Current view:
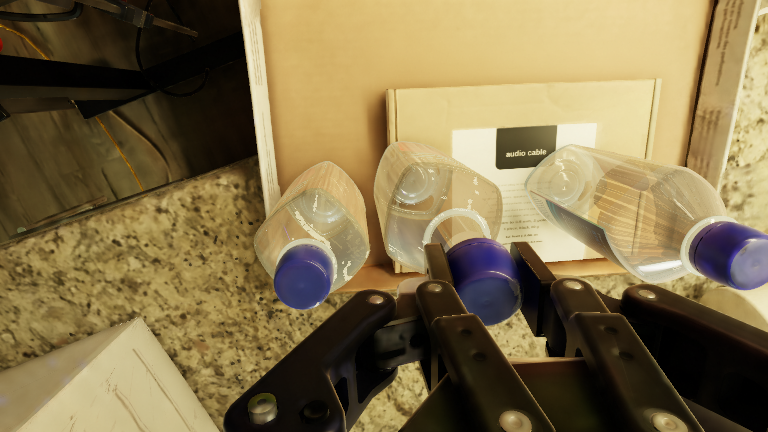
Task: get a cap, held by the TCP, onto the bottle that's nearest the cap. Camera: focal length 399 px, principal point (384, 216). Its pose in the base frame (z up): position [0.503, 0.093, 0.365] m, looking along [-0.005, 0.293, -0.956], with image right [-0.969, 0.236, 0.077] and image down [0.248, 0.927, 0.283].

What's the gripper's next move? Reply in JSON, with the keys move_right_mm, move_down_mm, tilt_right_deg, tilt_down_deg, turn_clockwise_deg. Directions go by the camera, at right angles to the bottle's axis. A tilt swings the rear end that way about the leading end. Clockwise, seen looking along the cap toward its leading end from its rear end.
{"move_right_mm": -0.1, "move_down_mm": 0.2, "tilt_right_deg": 4, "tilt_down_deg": -15, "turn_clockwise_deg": 0}
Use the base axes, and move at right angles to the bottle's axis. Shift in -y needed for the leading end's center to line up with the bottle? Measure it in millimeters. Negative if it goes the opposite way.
-0.2
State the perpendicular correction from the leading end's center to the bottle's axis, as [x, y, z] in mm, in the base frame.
[0.1, 0.2, 0.0]
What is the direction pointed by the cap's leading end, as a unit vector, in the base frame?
[-0.13, -0.24, -0.96]
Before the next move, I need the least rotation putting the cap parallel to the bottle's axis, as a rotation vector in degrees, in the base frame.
[14, -7, 0]
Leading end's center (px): (475, 265)
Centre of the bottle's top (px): (467, 255)
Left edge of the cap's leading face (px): (439, 265)
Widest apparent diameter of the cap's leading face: 72 px
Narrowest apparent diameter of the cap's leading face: 55 px
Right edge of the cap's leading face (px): (510, 265)
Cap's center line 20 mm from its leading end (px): (485, 299)
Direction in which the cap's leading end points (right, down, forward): [-0.01, -0.53, 0.85]
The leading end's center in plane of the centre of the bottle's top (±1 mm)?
No
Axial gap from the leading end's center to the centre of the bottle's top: 10.9 mm
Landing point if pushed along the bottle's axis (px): (467, 255)
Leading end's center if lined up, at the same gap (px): (474, 265)
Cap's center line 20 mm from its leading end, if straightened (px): (491, 287)
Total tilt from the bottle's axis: 15.8 degrees
